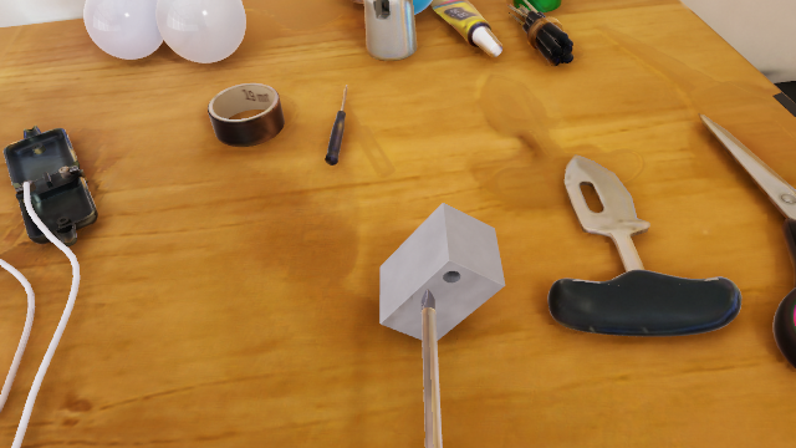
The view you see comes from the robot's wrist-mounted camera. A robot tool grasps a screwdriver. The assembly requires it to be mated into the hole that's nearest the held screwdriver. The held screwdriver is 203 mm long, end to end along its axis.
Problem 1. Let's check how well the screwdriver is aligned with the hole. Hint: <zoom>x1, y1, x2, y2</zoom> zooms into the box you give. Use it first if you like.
<zoom>360, 230, 490, 360</zoom>
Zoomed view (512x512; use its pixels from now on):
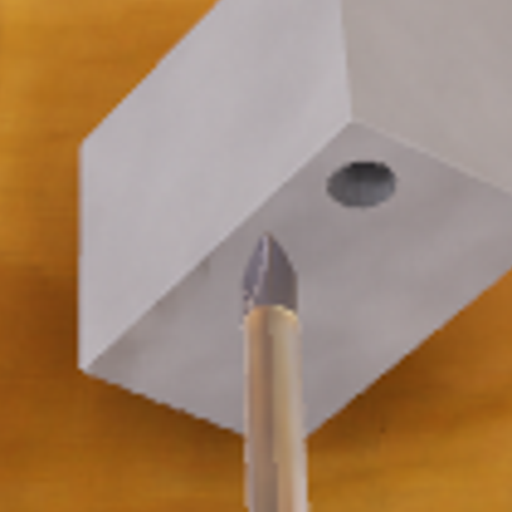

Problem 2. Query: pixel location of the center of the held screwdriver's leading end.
[267, 234]

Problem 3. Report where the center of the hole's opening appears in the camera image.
[362, 185]

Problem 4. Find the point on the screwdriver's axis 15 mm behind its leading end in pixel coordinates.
[272, 370]

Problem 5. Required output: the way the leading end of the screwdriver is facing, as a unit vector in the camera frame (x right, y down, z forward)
[0.00, -0.71, 0.71]

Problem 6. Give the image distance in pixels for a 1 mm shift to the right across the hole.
10.7

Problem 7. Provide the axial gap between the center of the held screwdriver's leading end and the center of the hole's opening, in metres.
0.0063

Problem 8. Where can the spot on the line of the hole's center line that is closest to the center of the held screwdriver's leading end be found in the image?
[367, 237]

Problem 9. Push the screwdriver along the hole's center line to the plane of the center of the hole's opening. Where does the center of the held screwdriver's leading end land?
[264, 181]

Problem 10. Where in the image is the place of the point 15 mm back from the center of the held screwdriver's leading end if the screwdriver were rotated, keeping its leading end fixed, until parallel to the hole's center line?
[276, 369]

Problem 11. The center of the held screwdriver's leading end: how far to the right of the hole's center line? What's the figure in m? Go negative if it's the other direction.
-0.0091

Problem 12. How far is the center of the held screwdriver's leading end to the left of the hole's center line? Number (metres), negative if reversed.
+0.0091

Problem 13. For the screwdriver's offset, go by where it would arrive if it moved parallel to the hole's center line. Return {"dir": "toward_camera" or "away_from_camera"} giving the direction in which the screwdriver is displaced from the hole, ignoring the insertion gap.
{"dir": "toward_camera"}
